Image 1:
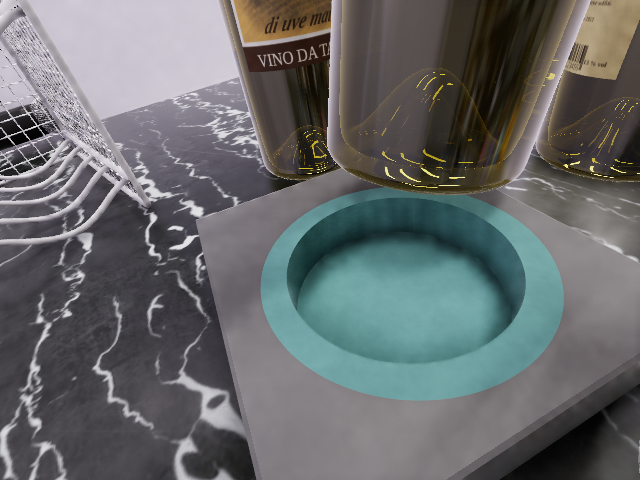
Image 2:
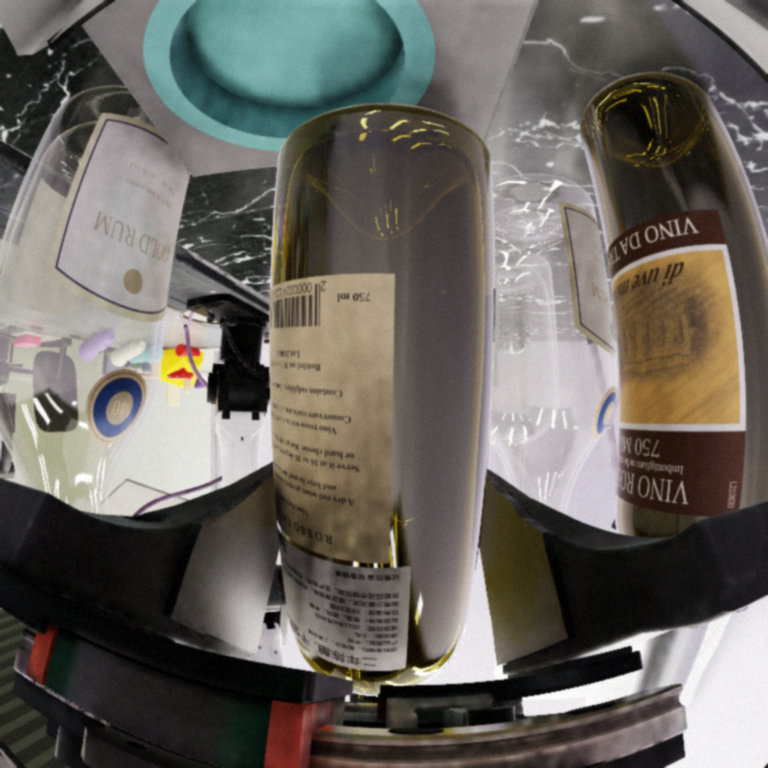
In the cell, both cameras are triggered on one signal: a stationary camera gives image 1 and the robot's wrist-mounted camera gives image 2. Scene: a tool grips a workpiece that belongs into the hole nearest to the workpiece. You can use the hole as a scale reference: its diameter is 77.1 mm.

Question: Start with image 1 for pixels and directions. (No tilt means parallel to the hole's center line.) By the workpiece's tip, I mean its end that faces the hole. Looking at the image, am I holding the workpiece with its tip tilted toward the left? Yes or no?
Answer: Yes
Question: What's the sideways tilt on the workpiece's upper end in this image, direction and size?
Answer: Right, 8°
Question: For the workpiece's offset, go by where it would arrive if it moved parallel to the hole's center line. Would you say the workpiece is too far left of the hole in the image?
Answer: No
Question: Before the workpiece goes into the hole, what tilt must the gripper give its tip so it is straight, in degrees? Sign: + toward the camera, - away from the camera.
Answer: -7°
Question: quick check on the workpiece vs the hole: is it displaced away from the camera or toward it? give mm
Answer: away from the camera, 46 mm
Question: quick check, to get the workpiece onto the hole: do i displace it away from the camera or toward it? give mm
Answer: toward the camera, 46 mm
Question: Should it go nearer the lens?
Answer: Yes
